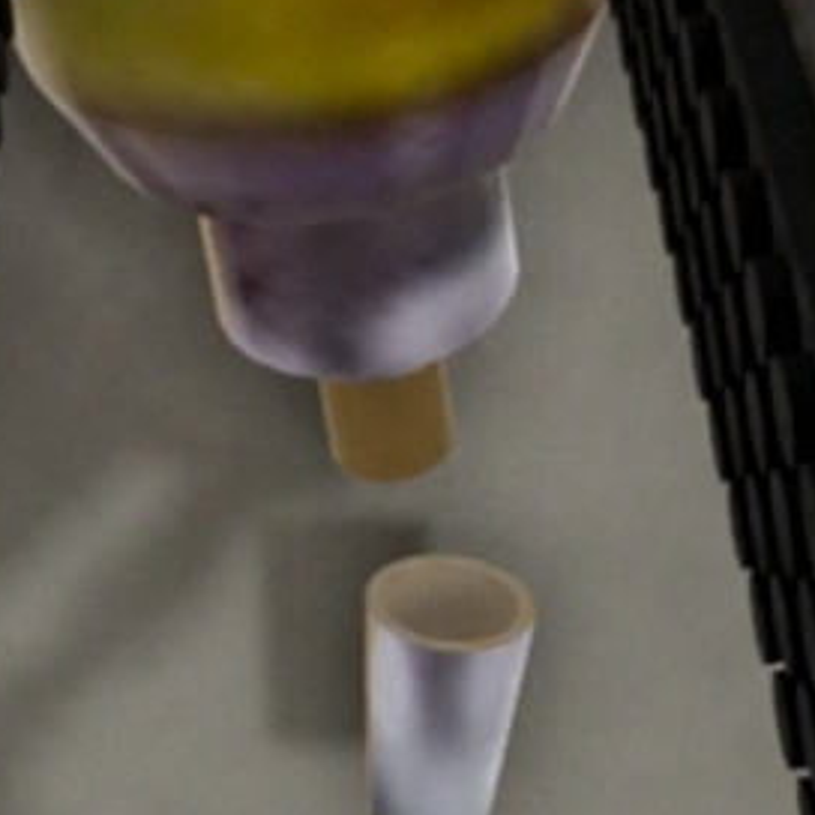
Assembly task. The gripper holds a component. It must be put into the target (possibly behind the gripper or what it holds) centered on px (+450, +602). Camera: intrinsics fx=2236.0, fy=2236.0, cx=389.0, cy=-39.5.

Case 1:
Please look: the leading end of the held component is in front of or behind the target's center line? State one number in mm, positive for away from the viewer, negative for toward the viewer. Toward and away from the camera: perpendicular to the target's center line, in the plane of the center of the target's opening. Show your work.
Leading end at [393, 440], target at [450, 602]
Gap along the axis ≈ 12.0 mm
Pushed straight in, it lands at [375, 614]
Its miss has a component of 21.2 px toward the viewer
Scale that way ≈ 8.99 px/mm
Offset = 21.2 / 8.99 = 2.4 mm
Answer: -2.4

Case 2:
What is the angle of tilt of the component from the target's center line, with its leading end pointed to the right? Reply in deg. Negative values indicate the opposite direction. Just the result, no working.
12

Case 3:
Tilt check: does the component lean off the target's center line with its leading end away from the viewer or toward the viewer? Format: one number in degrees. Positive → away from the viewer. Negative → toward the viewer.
12
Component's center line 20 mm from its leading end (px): [348, 162]
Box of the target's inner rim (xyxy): [382, 564, 520, 642]
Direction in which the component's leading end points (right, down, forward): [0.13, 0.88, 0.46]
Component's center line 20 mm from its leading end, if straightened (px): [425, 131]
